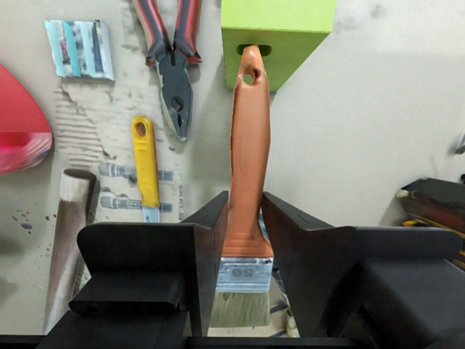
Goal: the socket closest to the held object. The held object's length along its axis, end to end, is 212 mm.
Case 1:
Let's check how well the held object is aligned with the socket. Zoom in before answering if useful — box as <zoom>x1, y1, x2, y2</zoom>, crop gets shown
<zoom>180, 0, 370, 190</zoom>
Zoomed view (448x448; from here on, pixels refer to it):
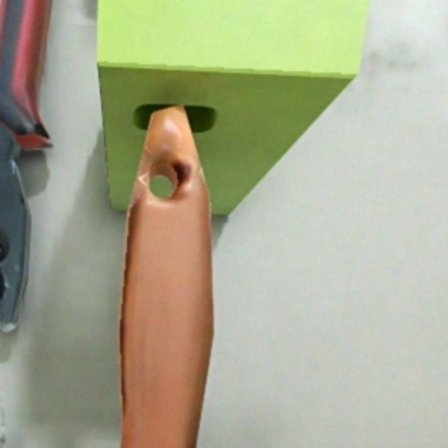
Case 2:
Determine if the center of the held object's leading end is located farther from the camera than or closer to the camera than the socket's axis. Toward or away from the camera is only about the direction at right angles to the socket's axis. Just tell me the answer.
closer
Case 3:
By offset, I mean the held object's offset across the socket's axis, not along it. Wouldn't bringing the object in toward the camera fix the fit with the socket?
No
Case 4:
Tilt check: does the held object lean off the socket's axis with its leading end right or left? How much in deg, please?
left, 0.1°
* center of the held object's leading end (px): [173, 108]
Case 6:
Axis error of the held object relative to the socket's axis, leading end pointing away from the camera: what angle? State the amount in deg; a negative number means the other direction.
0.6
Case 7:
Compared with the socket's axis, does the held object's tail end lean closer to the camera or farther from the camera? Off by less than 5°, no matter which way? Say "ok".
ok
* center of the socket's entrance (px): [174, 119]
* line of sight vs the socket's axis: 62.8°
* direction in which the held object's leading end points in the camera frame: [0.04, -0.98, -0.21]
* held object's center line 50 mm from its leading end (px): [161, 316]
